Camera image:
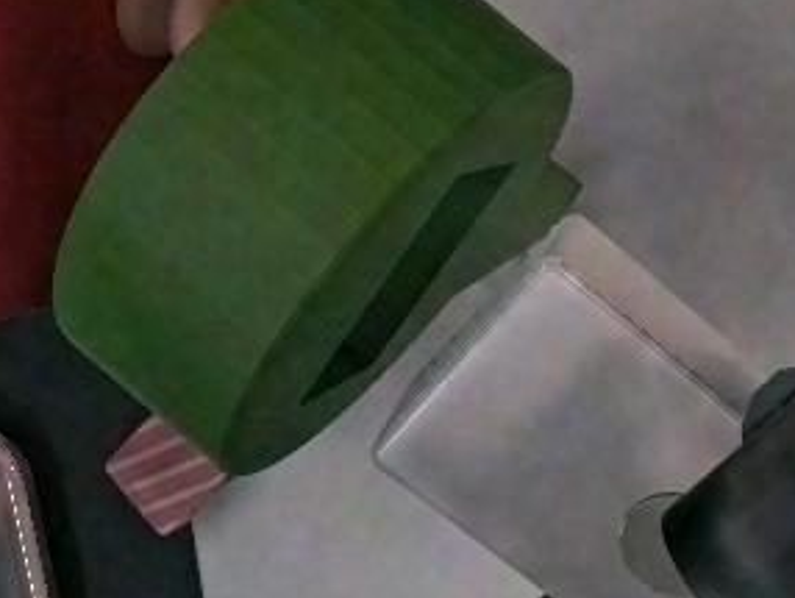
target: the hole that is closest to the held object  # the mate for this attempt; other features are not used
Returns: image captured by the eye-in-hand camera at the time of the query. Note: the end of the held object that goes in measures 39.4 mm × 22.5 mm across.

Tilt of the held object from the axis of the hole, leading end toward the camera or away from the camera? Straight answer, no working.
Toward
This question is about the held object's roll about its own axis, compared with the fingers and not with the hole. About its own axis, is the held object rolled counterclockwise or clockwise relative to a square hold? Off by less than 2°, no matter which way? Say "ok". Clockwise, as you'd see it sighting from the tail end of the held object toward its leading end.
ok
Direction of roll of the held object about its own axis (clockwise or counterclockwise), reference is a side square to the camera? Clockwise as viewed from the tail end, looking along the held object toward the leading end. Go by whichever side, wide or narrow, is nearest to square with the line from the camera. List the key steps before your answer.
Across its leading end, its midline runs from (383, 421) to (559, 225)
Square to the camera, that would run from (375, 438) to (558, 218)
So it's rolled about 24° counterclockwise
So: Counterclockwise
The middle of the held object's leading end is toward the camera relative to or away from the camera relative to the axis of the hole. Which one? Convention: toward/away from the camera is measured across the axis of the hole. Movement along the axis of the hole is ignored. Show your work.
Leading end at (467, 328), hole at (410, 281)
Gap along the axis ≈ 13.4 mm
Pushed straight in, it lands at (392, 265)
Its miss has a component of 24.5 px toward the camera
Scale that way ≈ 1.51 px/mm
Offset = 24.5 / 1.51 = 16.2 mm
So: Toward
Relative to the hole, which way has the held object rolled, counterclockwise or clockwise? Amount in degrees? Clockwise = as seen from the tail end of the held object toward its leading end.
1° counterclockwise
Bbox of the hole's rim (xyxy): [295, 160, 519, 409]
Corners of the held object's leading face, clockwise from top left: (568, 202), (548, 252), (361, 458), (402, 388)
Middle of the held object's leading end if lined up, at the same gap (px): (478, 338)
